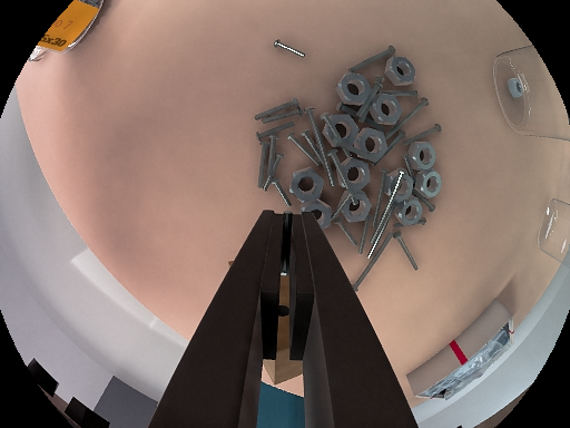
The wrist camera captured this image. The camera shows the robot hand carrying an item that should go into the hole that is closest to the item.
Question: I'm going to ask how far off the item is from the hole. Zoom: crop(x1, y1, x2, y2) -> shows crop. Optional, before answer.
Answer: crop(200, 210, 370, 380)
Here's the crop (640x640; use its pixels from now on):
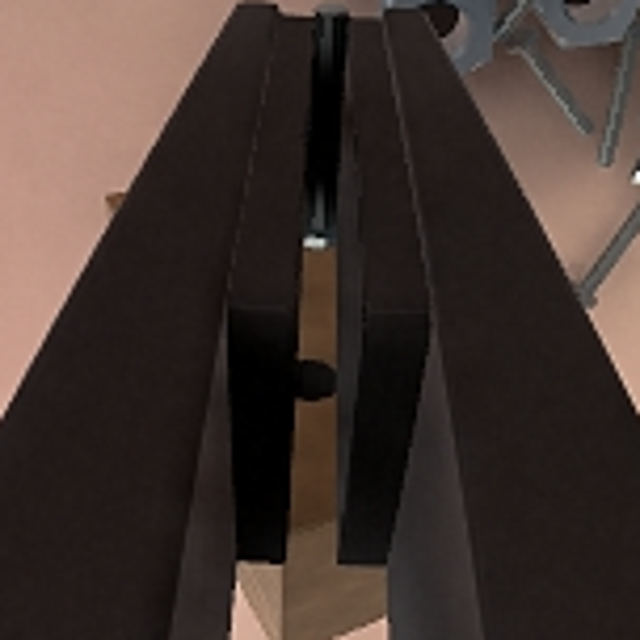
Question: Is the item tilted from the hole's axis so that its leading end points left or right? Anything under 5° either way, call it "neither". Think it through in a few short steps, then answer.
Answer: Leading end at (319, 242)
20 mm back along its center line: (328, 56)
If it were straight, that would be at (328, 57)
The difference has a component of 0.2 px right
At about 11.2 px/mm, that's 0.2 / 11.2 = 0.0 mm
Its rear end leans asin(0.0 / 20) = 0° that way
Answer: neither
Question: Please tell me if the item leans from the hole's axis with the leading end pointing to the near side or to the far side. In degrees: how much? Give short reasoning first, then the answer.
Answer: Leading end at (319, 242)
20 mm back along its center line: (328, 56)
If it were straight, that would be at (328, 57)
The difference has a component of 1.8 px to the far side
At about 3.99 px/mm, that's 1.8 / 3.99 = 0.5 mm
Its rear end leans asin(0.5 / 20) = 1° that way, so its leading end points to the near side
Answer: 1° to the near side
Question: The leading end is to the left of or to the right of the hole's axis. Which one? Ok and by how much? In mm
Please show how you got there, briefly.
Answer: Leading end at (319, 242), hole at (309, 379)
Gap along the axis ≈ 21.7 mm
Pushed straight in, it lands at (311, 392)
Its miss has a component of 2.7 px right
Scale that way ≈ 8.65 px/mm
Offset = 2.7 / 8.65 = 0.3 mm
Answer: 0.3 mm right
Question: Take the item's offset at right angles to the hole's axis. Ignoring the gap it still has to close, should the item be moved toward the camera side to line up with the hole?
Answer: No
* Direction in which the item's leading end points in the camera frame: [-0.04, 0.96, 0.29]
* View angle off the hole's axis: 45°
